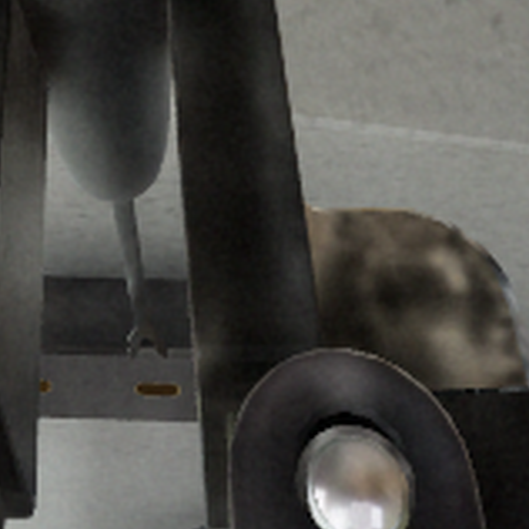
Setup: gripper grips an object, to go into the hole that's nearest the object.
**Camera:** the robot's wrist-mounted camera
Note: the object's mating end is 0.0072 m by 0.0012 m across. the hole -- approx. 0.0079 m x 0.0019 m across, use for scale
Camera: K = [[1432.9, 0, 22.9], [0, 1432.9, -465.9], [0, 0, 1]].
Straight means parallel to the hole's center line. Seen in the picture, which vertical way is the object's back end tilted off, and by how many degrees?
Up, 10°

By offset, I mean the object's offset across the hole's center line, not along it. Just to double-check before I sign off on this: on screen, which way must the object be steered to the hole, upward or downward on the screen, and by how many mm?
Downward, 6.6 mm

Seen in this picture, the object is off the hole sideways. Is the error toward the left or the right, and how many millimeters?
Toward the left, 1.5 mm

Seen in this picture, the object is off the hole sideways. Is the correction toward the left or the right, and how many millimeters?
Toward the right, 1.5 mm
